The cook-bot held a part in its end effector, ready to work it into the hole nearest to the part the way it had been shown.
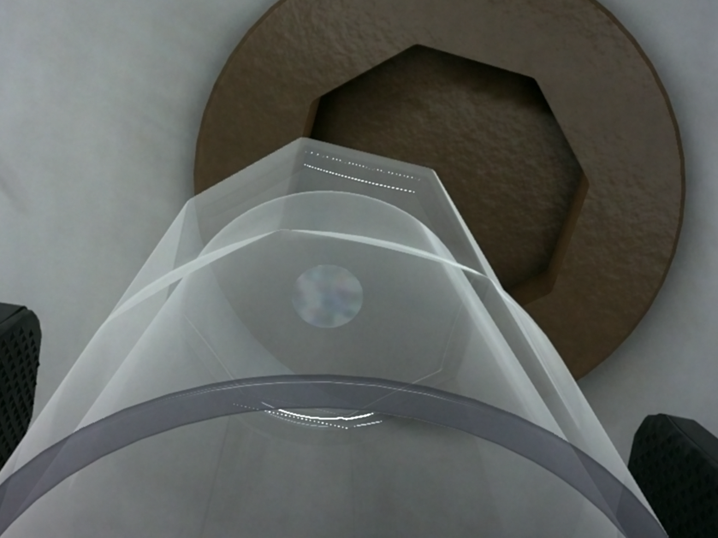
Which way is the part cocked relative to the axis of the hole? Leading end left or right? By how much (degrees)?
left, 9°
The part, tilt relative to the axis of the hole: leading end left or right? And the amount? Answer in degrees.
left, 9°
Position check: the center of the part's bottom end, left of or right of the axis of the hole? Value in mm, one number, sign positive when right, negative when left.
-11.5
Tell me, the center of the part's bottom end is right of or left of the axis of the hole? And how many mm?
left, 11.5 mm
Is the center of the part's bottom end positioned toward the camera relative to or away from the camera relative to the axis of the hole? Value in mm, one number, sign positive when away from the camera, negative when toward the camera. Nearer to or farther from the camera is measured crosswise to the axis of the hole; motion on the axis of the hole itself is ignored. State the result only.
11.7
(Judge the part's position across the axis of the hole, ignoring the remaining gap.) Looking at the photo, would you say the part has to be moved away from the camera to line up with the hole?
No
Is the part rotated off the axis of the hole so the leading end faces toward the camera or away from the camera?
toward
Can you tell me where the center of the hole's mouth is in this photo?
(433, 198)
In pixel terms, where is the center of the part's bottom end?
(327, 292)
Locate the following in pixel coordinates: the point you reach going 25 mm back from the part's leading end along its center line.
(324, 384)
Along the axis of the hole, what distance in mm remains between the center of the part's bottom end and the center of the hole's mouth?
Hard to tell when looking along the axis: probably 13 to 31 mm. A side view would help.
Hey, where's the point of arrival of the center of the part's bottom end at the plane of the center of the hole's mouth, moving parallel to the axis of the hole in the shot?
(350, 239)
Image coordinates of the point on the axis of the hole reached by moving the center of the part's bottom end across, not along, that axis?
(424, 244)
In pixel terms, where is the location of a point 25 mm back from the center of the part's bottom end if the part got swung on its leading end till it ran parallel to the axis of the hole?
(298, 359)
